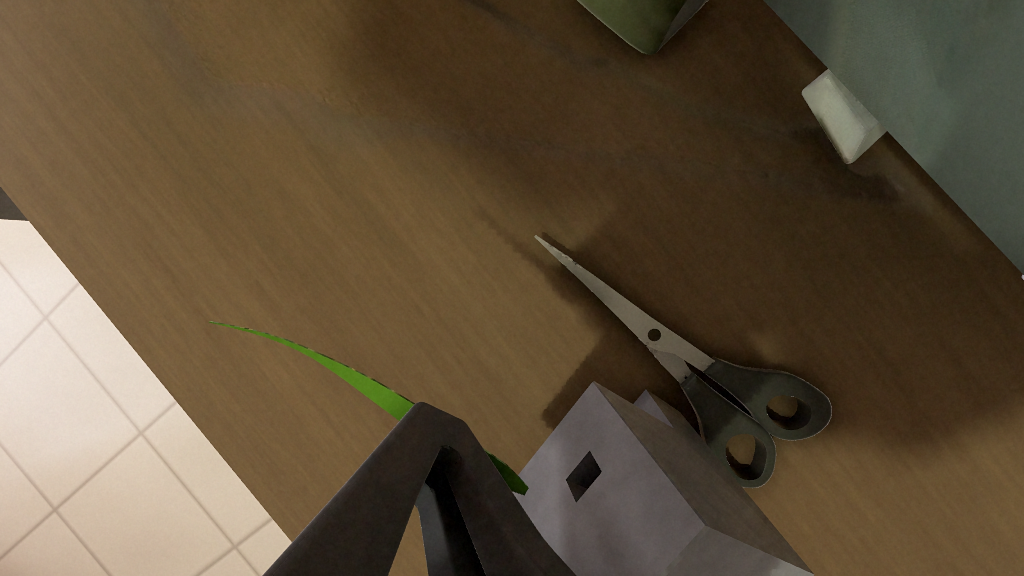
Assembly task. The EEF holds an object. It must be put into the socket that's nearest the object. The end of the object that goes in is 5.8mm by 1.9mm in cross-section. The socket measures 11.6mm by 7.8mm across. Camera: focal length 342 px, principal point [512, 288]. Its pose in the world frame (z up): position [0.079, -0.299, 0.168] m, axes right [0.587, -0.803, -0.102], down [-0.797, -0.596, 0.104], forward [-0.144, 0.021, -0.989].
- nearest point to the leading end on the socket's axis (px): [537, 455]
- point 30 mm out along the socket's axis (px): [498, 438]
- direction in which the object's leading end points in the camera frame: [0.82, 0.57, 0.09]
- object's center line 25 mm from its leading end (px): [443, 438]

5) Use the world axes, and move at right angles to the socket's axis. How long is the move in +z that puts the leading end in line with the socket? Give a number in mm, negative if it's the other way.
-4.3

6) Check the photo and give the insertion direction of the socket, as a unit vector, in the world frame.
[0.00, -0.92, -0.38]
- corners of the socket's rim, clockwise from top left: [589, 450], [602, 471], [576, 502], [565, 479]

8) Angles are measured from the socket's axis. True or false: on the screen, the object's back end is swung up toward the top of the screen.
True

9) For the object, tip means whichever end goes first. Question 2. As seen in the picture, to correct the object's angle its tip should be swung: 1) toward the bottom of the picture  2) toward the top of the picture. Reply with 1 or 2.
2
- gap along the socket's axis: 17.2 mm
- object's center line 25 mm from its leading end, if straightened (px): [442, 457]

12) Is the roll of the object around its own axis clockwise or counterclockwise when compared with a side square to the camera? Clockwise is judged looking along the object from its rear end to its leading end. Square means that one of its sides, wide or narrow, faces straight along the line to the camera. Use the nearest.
clockwise
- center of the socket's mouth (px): [583, 475]

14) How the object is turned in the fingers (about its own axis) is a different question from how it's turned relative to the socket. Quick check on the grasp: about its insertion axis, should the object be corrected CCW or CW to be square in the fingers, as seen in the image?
CW

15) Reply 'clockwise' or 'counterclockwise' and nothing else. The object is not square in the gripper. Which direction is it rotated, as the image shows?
counterclockwise

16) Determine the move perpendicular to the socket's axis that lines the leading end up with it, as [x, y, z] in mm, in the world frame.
[7.1, 1.8, -4.3]
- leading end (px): [525, 490]

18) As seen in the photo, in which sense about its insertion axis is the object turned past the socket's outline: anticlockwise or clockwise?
anticlockwise
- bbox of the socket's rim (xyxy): [565, 450, 602, 502]

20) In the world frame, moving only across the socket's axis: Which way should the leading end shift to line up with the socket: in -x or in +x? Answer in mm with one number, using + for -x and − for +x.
-7.1
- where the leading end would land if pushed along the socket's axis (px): [574, 508]

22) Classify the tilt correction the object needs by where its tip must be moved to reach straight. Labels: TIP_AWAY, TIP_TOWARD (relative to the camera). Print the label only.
TIP_AWAY

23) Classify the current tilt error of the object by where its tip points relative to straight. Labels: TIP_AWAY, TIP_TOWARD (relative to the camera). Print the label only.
TIP_TOWARD
